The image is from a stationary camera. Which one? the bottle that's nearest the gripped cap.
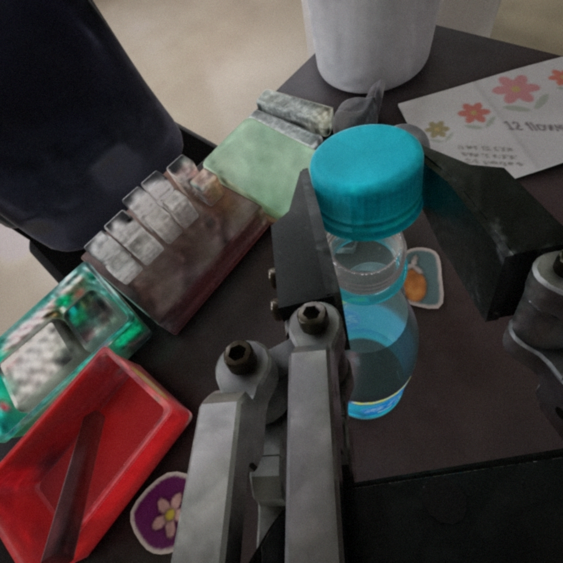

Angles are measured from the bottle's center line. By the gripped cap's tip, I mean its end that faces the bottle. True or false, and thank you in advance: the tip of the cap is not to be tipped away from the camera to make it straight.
False

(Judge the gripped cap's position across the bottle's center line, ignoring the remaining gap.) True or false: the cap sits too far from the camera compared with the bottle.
True

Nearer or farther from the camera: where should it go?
nearer

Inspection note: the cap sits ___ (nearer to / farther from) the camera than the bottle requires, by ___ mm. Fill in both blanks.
Farther from, 9.3 mm

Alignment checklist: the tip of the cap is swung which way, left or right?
right

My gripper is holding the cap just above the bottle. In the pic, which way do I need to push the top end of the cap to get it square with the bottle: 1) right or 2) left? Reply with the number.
1

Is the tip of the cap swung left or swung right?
It's swung right.
